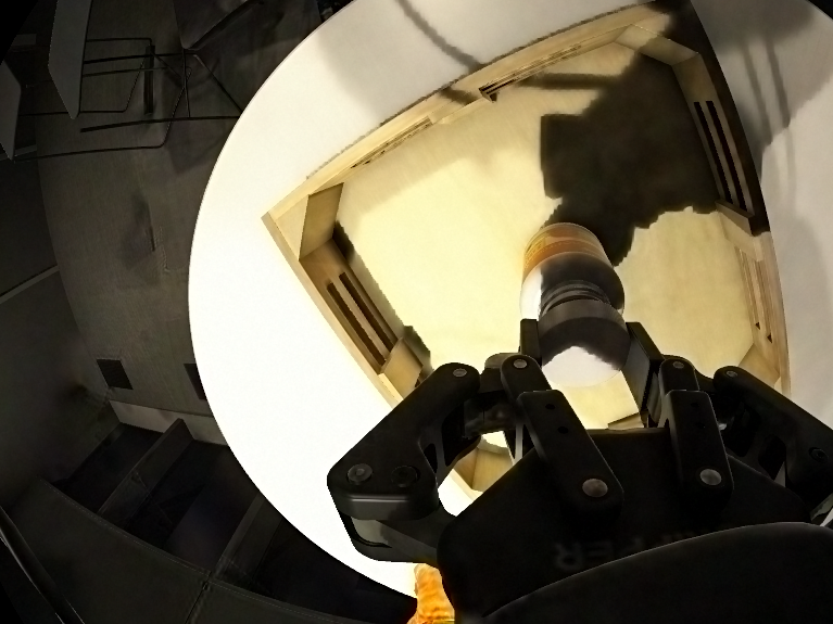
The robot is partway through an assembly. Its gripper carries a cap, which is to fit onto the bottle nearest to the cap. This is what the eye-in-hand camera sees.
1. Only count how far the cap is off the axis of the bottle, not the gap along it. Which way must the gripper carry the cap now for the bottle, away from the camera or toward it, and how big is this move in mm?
Away from the camera, 5.3 mm.
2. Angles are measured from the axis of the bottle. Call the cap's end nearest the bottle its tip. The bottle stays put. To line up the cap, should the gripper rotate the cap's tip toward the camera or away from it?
Rotate the tip 11° away from the camera.
